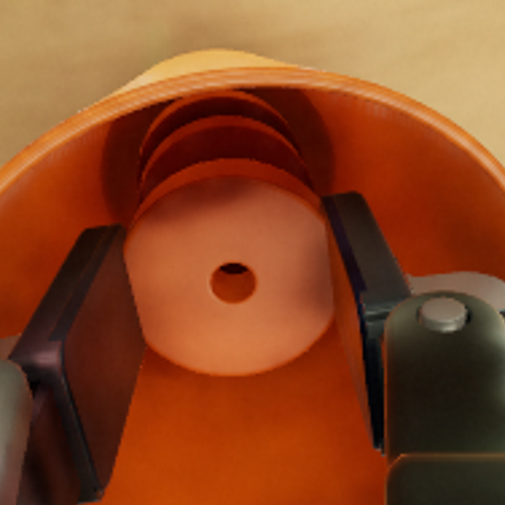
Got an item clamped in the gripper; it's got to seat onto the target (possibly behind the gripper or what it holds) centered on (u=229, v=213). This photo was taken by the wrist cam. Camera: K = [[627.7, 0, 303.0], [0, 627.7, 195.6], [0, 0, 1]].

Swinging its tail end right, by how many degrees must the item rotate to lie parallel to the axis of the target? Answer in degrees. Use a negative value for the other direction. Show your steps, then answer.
Leading end at (233, 256)
10 mm back along its center line: (232, 284)
If it were straight, that would be at (238, 283)
The difference has a component of 6.1 px left
At about 6.21 px/mm, that's 6.1 / 6.21 = 1.0 mm
Its tail end leans asin(1.0 / 10) = 6° that way, so its leading end points right
So: 6
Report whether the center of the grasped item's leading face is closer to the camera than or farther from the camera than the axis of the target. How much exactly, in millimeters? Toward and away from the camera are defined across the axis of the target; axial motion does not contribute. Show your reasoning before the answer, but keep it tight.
Leading end at (233, 256), target at (229, 213)
Gap along the axis ≈ 20.4 mm
Pushed straight on, it lands at (225, 213)
Its miss has a component of 0.7 px closer to the camera
Scale that way ≈ 4.46 px/mm
Offset = 0.7 / 4.46 = 0.2 mm
So: closer, 0.2 mm
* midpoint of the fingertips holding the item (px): (232, 262)
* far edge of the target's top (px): (244, 290)
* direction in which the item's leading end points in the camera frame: [-0.09, -0.36, 0.93]
